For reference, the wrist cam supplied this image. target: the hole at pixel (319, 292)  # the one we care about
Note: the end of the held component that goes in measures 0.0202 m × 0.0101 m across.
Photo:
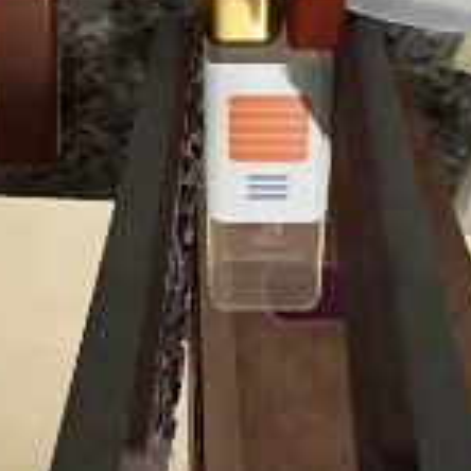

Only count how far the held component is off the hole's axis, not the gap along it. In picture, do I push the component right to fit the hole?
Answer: Yes
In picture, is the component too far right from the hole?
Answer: No
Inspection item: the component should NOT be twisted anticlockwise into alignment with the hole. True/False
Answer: False
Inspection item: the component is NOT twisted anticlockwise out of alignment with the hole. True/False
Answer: True
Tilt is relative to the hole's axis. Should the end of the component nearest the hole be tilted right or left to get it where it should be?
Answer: left
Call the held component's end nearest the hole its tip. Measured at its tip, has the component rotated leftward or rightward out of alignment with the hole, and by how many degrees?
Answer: Rightward, 8°
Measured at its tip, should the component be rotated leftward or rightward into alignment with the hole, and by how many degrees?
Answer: Leftward, 8°
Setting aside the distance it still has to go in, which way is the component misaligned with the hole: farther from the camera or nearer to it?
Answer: Nearer
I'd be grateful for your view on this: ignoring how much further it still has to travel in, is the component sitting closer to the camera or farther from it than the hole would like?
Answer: closer
